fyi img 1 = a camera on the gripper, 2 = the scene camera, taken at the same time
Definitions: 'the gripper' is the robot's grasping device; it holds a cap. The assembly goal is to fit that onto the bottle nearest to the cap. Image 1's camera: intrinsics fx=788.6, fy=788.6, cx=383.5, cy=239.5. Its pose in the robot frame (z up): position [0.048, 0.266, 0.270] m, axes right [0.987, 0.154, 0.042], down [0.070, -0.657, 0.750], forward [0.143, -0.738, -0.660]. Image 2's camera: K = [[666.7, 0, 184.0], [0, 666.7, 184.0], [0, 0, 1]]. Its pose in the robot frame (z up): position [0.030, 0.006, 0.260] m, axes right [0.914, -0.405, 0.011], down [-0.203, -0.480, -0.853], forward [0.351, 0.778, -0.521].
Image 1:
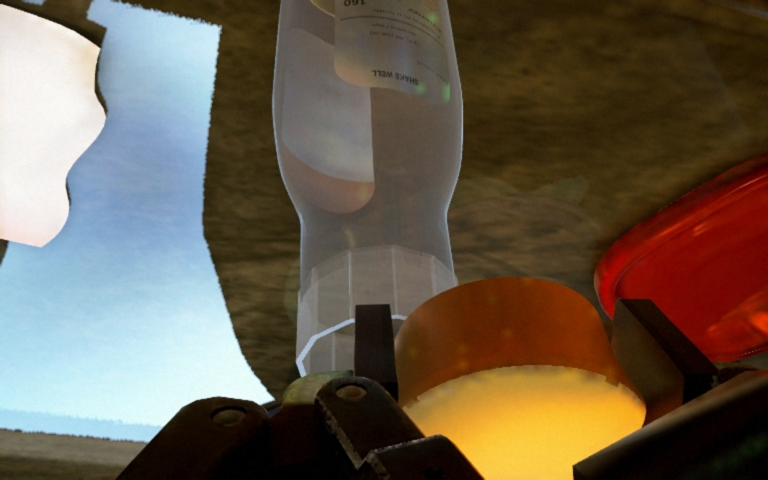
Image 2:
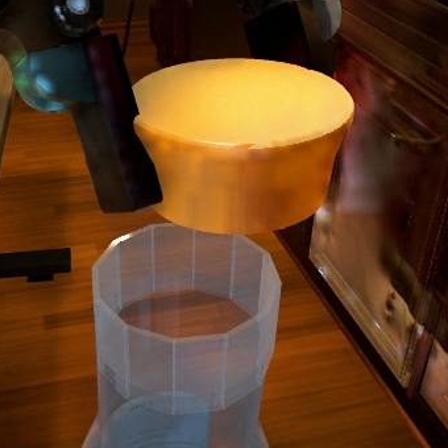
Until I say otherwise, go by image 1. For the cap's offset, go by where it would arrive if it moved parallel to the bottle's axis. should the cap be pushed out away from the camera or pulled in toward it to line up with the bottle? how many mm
pushed out away from the camera, 13 mm
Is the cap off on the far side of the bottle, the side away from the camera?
No
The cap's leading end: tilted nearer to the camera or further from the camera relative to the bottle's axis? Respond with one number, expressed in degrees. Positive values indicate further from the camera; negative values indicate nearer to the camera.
3
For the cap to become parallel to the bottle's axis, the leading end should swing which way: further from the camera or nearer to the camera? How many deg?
nearer, 3°
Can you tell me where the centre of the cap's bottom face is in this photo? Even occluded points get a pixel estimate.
[497, 344]
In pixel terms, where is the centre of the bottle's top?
[383, 364]
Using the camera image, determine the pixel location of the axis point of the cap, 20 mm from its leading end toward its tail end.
[511, 426]
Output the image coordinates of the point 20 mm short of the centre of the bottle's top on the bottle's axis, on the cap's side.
[387, 442]
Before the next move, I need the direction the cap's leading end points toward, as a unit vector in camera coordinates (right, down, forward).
[-0.03, -0.72, 0.70]
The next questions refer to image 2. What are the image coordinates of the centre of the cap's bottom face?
[233, 184]
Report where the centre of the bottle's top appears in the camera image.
[185, 273]
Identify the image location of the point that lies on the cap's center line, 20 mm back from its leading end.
[234, 109]
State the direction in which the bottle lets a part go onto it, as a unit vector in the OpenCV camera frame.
[-0.01, 0.85, 0.52]
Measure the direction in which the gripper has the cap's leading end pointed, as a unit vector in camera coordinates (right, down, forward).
[0.02, 0.87, 0.49]
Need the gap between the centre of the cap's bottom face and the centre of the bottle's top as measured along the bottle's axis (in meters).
0.006 m
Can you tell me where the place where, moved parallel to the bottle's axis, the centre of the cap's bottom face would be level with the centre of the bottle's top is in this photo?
[232, 205]
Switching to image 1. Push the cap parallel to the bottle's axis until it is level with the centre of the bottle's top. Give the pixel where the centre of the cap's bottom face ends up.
[493, 321]
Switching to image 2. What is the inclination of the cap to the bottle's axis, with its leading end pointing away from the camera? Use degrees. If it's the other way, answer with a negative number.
-2
